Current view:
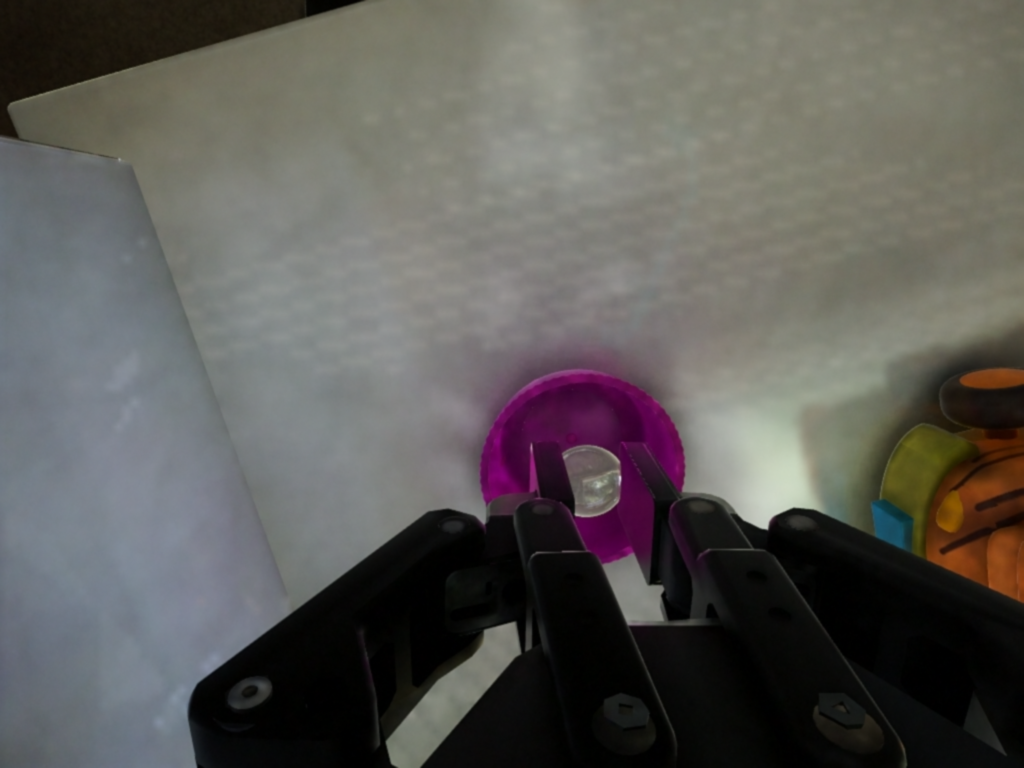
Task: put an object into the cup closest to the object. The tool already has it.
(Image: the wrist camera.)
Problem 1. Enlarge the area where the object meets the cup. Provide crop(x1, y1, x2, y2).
crop(410, 320, 770, 680)
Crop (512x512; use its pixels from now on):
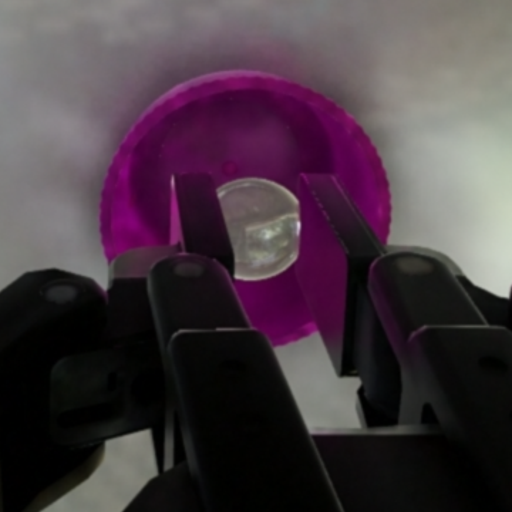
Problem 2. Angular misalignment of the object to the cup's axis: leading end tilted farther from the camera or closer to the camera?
Closer
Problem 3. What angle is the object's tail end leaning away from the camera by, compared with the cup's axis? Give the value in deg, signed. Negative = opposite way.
3
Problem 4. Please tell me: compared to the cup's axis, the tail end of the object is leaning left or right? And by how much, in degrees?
1° right
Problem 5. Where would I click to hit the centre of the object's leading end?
(249, 224)
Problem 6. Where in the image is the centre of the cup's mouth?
(246, 220)
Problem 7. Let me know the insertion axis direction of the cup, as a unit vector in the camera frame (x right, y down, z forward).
[-0.01, -0.23, 0.97]
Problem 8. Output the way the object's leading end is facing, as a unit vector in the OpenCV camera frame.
[-0.04, -0.28, 0.96]
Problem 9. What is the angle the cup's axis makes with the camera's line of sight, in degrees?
23
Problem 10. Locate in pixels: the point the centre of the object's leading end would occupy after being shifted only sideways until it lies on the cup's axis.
(247, 226)
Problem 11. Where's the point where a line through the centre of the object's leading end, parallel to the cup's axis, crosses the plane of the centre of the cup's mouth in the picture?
(247, 218)
